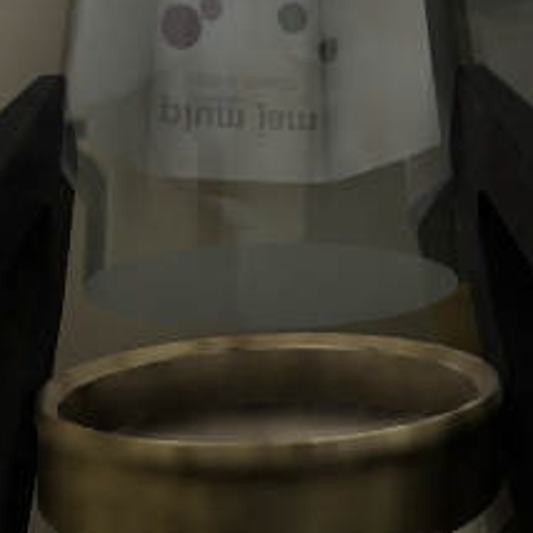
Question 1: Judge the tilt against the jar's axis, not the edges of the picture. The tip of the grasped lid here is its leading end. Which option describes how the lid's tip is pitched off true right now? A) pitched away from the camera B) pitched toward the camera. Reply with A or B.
B
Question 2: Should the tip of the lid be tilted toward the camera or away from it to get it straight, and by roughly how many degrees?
Away from the camera, 20°
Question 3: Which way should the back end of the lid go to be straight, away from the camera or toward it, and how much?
Toward the camera, 20 degrees.
